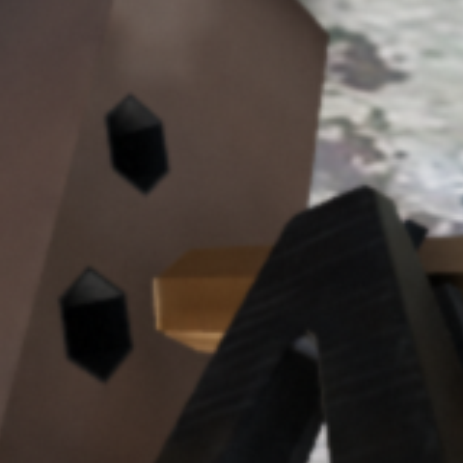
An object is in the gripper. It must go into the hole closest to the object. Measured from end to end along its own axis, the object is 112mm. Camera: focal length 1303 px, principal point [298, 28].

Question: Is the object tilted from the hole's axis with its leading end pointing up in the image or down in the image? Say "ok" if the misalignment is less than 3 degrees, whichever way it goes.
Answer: up
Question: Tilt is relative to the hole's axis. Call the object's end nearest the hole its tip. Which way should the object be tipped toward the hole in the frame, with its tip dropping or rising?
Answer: dropping
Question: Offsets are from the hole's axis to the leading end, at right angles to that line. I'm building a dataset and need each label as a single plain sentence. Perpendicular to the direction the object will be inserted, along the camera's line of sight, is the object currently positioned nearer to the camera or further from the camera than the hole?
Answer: It is positioned further from the camera.
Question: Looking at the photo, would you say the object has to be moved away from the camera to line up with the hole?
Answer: No
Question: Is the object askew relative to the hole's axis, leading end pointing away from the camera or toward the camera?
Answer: away
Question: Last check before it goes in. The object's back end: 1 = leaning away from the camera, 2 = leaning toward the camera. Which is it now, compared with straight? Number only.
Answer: 2
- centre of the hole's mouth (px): [96, 324]
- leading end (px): [186, 299]
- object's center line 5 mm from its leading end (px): [211, 299]
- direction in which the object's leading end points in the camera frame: [-0.62, 0.16, 0.77]
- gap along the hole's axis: 9.2 mm
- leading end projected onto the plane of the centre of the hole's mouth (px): [123, 313]
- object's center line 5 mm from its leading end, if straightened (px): [222, 292]
